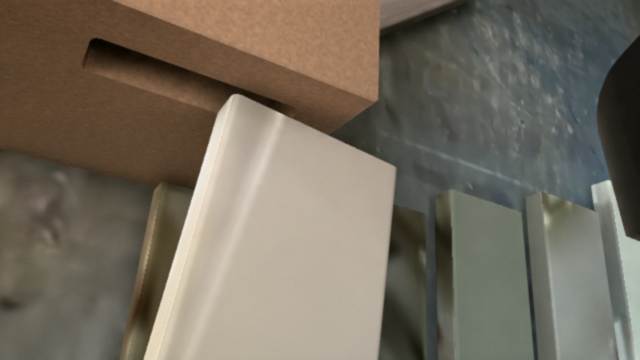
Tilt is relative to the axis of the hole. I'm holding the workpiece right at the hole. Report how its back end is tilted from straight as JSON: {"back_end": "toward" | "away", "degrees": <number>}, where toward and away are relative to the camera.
{"back_end": "toward", "degrees": 6}
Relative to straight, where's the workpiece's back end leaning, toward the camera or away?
It's leaning toward the camera.
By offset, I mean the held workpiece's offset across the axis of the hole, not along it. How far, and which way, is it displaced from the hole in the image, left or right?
29 mm right
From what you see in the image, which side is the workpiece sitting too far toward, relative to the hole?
The right
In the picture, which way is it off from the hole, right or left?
right
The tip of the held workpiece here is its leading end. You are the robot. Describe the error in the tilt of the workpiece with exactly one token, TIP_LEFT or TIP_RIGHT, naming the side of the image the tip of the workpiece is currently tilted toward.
TIP_RIGHT
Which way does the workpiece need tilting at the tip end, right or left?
Left
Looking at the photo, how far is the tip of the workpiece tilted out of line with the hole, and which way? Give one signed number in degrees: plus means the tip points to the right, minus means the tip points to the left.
6°
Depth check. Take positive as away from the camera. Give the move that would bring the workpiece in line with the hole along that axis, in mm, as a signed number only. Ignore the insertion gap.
-9
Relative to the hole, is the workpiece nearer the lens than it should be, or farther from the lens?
Farther
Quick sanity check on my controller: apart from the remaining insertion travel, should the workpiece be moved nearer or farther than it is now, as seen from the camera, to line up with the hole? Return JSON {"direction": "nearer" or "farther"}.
{"direction": "nearer"}
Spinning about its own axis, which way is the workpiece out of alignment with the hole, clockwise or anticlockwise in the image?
It's out anticlockwise.
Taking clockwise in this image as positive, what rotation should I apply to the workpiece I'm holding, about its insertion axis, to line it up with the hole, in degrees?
+2°
